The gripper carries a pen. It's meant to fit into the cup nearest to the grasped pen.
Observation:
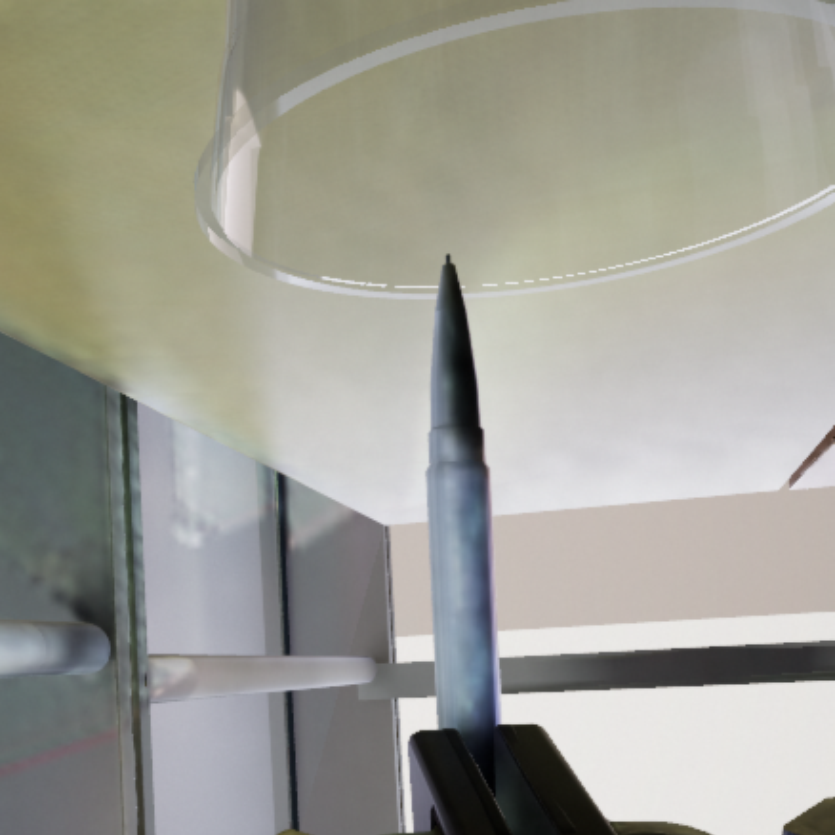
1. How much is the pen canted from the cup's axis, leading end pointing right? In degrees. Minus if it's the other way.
1
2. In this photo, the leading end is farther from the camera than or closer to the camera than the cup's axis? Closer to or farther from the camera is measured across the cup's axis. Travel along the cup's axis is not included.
Farther
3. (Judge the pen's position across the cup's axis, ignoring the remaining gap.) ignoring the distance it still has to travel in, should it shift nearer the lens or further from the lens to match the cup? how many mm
nearer the lens, 8.8 mm
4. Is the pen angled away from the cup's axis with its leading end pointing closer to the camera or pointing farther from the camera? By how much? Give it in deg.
Closer, 3°
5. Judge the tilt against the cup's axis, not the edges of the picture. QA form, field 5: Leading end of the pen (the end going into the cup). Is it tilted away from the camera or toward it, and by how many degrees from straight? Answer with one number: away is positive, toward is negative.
-3°
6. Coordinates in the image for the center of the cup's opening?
(538, 189)
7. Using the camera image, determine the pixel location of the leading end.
(447, 254)
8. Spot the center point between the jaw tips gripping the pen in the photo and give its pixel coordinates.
(472, 791)
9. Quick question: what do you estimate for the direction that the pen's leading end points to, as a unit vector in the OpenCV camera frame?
[-0.04, -1.00, -0.01]
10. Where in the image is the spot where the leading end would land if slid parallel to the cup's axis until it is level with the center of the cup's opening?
(446, 226)
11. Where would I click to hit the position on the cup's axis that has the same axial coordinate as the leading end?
(540, 220)
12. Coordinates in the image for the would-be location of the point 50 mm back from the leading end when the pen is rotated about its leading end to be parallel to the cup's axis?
(469, 607)
